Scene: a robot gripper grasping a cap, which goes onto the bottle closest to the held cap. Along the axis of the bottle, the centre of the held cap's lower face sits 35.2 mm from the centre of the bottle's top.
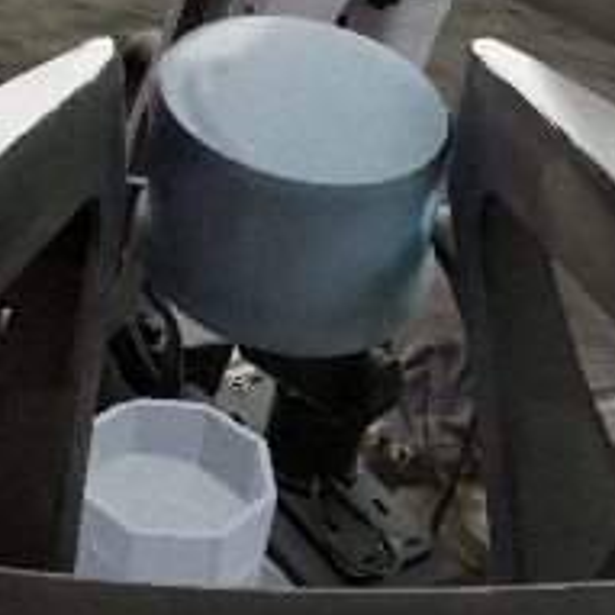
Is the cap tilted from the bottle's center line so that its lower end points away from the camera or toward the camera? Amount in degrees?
away, 15°
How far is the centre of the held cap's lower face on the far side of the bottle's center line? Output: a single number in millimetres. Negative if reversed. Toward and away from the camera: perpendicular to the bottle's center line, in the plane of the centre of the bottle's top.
-0.2
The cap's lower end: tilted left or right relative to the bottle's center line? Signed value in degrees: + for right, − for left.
0
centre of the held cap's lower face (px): [284, 242]
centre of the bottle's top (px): [175, 462]
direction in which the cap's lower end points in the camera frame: [-0.20, 0.77, 0.60]
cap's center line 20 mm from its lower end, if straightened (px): [320, 75]
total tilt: 16°
